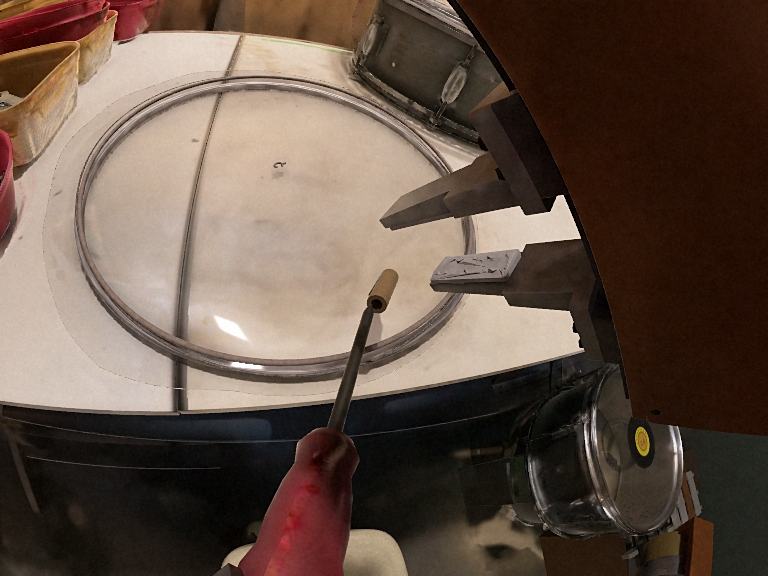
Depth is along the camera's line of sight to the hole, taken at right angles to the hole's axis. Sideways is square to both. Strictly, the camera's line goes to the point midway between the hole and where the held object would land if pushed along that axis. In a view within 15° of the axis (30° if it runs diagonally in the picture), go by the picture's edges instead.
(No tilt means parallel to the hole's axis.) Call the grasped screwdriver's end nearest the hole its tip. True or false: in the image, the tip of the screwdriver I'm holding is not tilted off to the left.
False

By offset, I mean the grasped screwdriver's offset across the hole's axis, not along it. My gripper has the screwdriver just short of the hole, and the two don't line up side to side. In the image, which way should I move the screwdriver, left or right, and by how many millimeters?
Right, 3 mm
